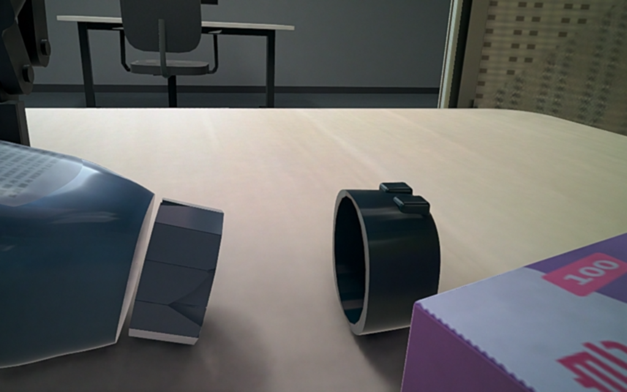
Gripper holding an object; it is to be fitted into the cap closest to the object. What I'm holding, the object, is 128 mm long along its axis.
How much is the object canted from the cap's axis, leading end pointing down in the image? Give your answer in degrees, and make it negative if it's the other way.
14

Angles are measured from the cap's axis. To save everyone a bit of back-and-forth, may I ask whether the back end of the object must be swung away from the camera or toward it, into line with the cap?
Away

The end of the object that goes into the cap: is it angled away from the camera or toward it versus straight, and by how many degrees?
Away from the camera, 7°

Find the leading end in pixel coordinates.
[208, 275]

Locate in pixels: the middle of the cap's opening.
[348, 259]

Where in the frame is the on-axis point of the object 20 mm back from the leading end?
[130, 260]

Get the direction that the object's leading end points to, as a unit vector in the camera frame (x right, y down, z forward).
[0.94, 0.22, 0.25]

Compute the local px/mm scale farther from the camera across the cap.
0.9

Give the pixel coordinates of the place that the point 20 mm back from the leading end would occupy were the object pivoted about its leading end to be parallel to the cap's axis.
[128, 279]

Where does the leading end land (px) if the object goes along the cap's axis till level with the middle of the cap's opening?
[347, 267]
